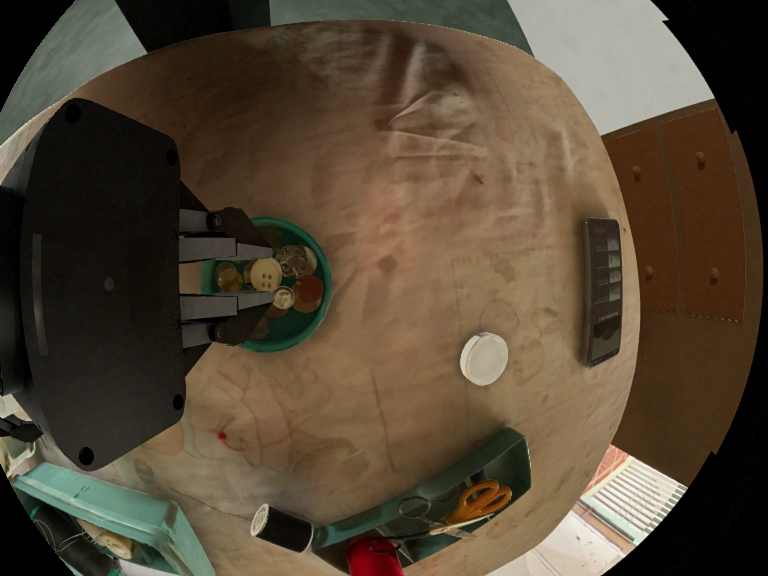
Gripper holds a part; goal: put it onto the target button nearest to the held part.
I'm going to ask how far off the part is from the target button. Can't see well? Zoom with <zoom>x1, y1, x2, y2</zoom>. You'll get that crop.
<zoom>210, 230, 330, 350</zoom>
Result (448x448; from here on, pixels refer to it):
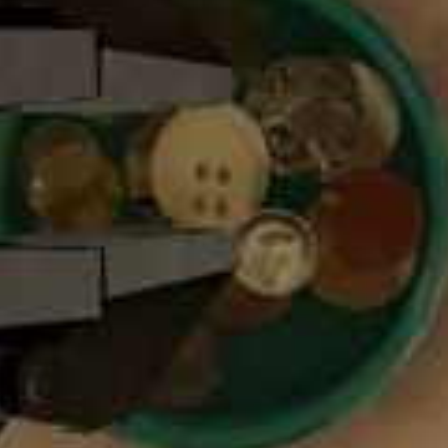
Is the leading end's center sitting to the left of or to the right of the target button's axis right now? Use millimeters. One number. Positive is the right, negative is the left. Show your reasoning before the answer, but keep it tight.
Leading end at (213, 169), target button at (185, 169)
Gap along the axis ≈ 27.0 mm
Pushed straight on, it lands at (235, 166)
Its miss has a component of 49.8 px to the right
Scale that way ≈ 5.5 px/mm
Offset = 49.8 / 5.5 = 9.1 mm
Answer: 9.1
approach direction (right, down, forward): [-0.26, -0.06, 0.96]
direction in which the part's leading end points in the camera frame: [-0.05, -0.05, 1.00]
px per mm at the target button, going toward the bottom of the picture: 5.7
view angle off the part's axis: 20 degrees
